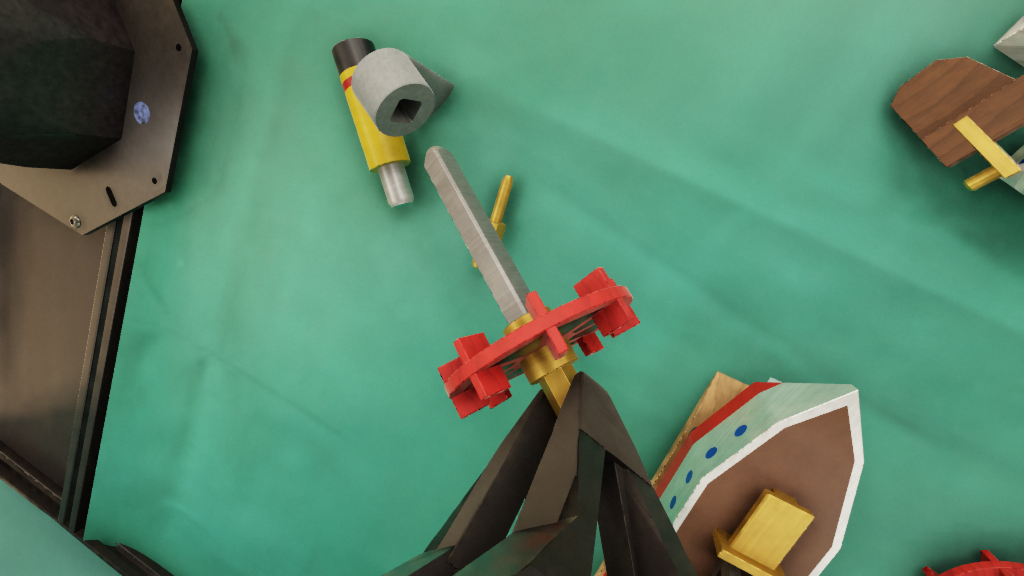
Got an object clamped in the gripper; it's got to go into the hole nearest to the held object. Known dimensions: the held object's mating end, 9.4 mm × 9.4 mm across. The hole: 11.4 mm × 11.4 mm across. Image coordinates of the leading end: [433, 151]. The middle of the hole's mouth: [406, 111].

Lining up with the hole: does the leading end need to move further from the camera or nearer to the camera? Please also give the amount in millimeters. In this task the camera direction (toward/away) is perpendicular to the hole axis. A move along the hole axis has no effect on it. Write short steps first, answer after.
Leading end at [433, 151], hole at [406, 111]
Gap along the axis ≈ 23.2 mm
Pushed straight in, it lands at [404, 109]
Its miss has a component of 3.0 px nearer to the camera
Scale that way ≈ 1.69 px/mm
Offset = 3.0 / 1.69 = 1.8 mm
Answer: Further, 1.8 mm

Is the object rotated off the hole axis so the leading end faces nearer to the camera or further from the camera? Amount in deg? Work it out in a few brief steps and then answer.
Leading end at [433, 151]
50 mm back along its center line: [490, 255]
If it were straight, that would be at [503, 251]
The difference has a component of 3.1 px nearer to the camera
At about 0.83 px/mm, that's 3.1 / 0.83 = 3.7 mm
Its back end leans asin(3.7 / 50) = 4° that way, so its leading end points further from the camera
Answer: Further, 4°

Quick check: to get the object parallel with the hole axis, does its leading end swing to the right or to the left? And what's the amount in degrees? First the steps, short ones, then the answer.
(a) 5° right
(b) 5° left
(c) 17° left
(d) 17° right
Leading end at [433, 151]
50 mm back along its center line: [490, 255]
If it were straight, that would be at [503, 251]
The difference has a component of 12.4 px to the left
At about 2.76 px/mm, that's 12.4 / 2.76 = 4.5 mm
Its back end leans asin(4.5 / 50) = 5° that way, so its leading end points to the right
Answer: b
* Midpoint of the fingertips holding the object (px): [580, 395]
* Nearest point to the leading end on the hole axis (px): [435, 153]
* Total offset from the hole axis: 1.8 mm
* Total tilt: 7°
